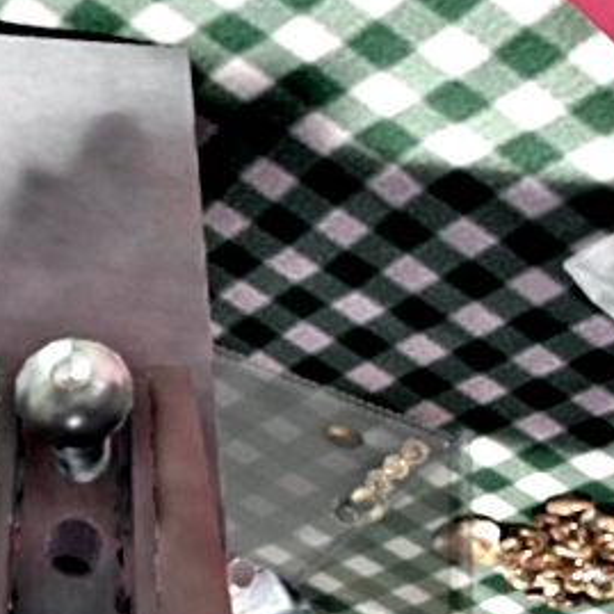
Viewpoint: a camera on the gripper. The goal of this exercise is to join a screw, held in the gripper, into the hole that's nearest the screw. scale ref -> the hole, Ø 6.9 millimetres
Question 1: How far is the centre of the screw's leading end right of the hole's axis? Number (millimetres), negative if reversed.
-1.0
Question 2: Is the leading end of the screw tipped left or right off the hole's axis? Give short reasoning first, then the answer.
Leading end at (82,456)
10 mm back along its center line: (75,405)
If it were straight, that would be at (92,408)
The difference has a component of 16.8 px left
At about 9.72 px/mm, that's 16.8 / 9.72 = 1.7 mm
Its rear end leans asin(1.7 / 10) = 10° that way, so its leading end points right
Final answer: Right
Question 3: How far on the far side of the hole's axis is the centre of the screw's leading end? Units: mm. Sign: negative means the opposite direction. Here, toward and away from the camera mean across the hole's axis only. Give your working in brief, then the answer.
Leading end at (82,456), hole at (74,546)
Gap along the axis ≈ 14.8 mm
Pushed straight in, it lands at (70,520)
Its miss has a component of 25.4 px farther from the camera
Scale that way ≈ 8.17 px/mm
Offset = 25.4 / 8.17 = 3.1 mm
Final answer: 3.1
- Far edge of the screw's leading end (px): (87,432)
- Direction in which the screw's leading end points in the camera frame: [0.07, 0.72, 0.69]
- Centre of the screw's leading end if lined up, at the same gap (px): (86,484)
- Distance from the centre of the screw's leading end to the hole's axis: 3.3 mm
